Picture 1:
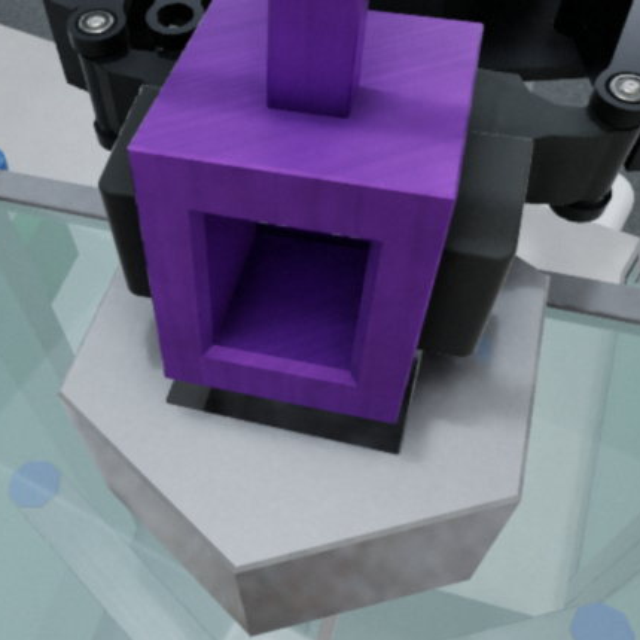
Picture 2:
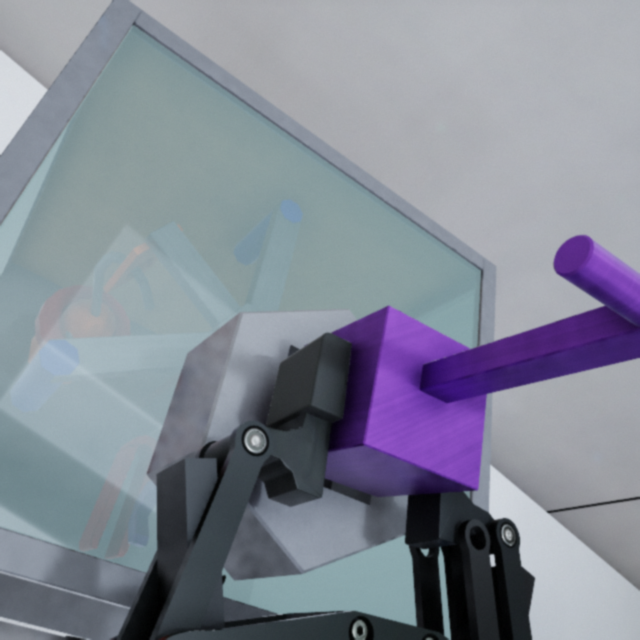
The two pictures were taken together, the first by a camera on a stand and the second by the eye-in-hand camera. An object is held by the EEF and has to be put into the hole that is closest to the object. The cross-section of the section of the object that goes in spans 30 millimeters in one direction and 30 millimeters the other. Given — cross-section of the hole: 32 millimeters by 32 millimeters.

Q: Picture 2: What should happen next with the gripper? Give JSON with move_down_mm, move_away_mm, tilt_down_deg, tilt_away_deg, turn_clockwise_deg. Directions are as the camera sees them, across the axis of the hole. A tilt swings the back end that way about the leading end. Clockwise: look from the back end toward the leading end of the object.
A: {"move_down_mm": -0.3, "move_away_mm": -0.8, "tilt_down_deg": -4, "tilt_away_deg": 5, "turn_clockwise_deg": 2}

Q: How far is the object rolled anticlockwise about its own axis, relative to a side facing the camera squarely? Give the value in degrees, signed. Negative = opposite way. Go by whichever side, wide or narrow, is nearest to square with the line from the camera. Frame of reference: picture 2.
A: -31
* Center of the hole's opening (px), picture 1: (308, 332)
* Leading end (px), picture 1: (302, 316)
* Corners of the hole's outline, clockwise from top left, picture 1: (232, 230), (440, 266), (399, 455), (164, 402)
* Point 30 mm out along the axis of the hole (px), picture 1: (310, 163)
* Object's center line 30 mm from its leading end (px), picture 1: (316, 116)
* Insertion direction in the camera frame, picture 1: [0.07, 0.48, 0.87]
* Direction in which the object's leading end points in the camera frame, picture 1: [0.01, 0.57, 0.82]
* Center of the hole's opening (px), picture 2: (329, 423)
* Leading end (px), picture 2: (340, 420)
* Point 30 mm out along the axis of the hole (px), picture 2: (410, 391)
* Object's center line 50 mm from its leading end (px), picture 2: (493, 382)
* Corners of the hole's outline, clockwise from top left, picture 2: (290, 344), (384, 392), (370, 505), (263, 462)
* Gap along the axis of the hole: 3.6 mm
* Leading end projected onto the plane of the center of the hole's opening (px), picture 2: (332, 424)
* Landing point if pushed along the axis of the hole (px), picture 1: (302, 332)
